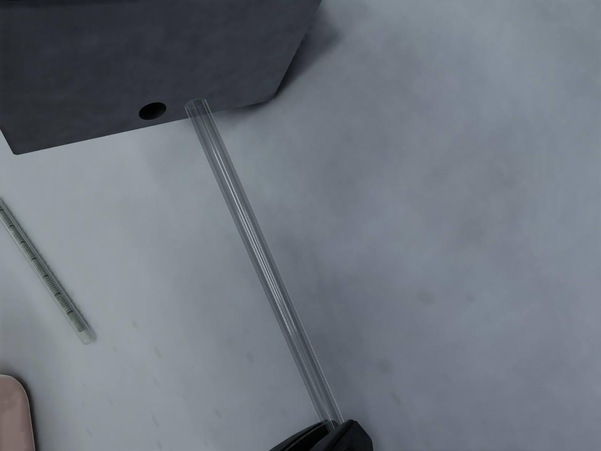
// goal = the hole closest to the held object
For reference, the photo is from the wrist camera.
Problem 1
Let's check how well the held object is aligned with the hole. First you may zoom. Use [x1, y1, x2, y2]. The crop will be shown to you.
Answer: [120, 50, 270, 200]
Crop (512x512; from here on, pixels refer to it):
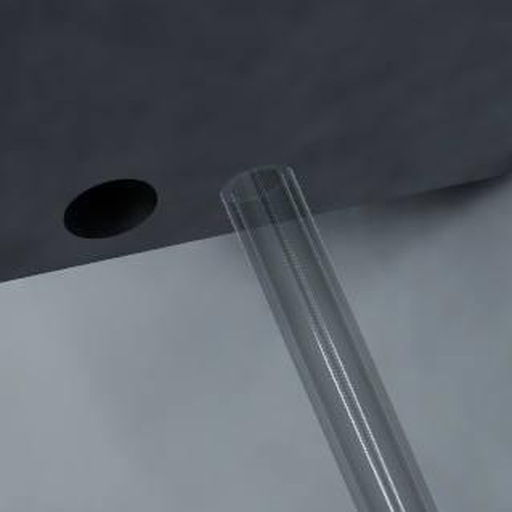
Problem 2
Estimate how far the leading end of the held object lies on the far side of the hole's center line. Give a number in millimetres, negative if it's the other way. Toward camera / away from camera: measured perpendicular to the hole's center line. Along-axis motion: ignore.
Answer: +0.5
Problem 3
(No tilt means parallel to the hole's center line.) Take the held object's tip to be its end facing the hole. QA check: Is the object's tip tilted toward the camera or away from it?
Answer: The tip is tilted 8° toward the camera.
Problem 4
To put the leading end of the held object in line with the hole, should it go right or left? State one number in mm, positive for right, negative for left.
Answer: -12.2
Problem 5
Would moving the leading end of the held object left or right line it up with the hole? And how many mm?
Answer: left, 12.2 mm
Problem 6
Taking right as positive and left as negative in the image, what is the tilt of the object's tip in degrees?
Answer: 3°
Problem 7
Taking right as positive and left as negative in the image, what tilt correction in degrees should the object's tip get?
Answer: -3°
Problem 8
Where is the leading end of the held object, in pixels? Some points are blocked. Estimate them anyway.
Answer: [256, 183]
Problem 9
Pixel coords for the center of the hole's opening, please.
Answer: [111, 209]
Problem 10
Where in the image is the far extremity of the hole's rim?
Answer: [125, 232]
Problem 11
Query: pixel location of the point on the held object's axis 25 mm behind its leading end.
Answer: [368, 443]
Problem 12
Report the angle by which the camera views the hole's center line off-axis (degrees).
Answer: 58°
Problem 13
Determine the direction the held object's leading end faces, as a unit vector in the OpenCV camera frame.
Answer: [-0.40, -0.92, 0.02]
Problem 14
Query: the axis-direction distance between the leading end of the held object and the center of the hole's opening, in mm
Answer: 2.7 mm
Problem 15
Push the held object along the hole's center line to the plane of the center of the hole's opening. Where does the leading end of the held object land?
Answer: [243, 158]
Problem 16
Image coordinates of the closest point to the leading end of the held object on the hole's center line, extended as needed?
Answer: [124, 235]
